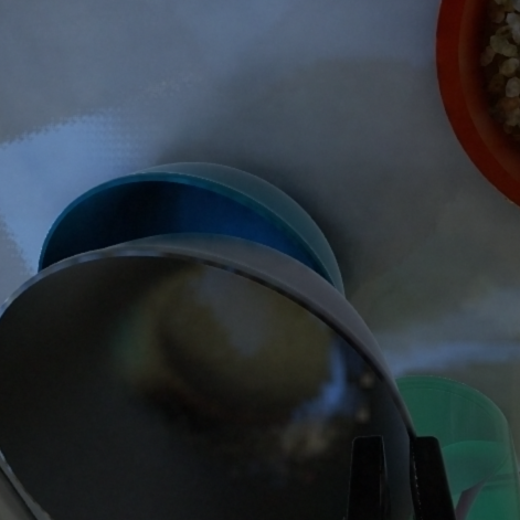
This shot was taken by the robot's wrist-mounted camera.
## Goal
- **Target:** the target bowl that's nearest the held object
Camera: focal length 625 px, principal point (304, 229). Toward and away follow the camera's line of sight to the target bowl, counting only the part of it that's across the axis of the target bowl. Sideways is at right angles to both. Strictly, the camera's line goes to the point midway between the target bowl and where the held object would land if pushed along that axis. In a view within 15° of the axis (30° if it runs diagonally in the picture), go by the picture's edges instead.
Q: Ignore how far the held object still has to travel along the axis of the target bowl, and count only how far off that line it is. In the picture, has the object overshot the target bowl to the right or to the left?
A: It has overshot to the right.
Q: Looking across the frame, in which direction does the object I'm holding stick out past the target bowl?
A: To the right.
